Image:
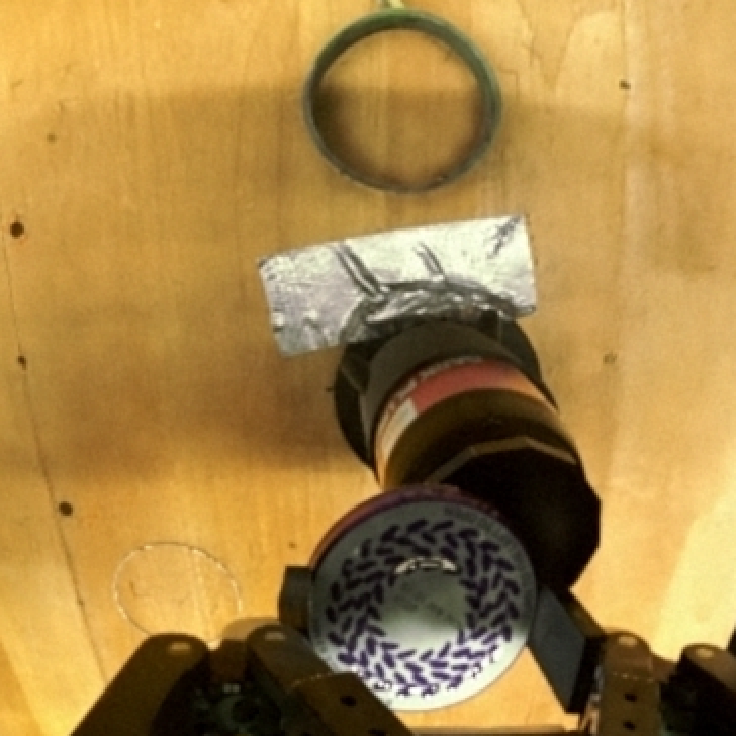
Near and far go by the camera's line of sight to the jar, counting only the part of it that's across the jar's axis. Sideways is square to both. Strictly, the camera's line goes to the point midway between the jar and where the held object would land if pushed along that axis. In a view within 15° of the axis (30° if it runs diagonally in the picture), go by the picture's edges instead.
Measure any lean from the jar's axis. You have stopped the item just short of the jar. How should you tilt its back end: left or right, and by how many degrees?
Left, 7°
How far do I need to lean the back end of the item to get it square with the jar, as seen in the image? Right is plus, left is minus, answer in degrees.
-7°
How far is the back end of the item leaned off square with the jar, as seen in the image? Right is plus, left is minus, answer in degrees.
7°
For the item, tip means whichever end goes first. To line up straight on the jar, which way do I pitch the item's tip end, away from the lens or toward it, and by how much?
Toward the lens, 11°
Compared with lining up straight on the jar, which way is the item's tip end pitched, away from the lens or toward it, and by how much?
Away from the lens, 11°
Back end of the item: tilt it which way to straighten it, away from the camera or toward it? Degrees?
Away from the camera, 11°
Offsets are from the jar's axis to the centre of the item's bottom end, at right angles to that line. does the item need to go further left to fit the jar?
no
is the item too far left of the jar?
yes
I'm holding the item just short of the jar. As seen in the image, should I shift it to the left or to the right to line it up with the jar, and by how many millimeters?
To the right, 29.7 mm
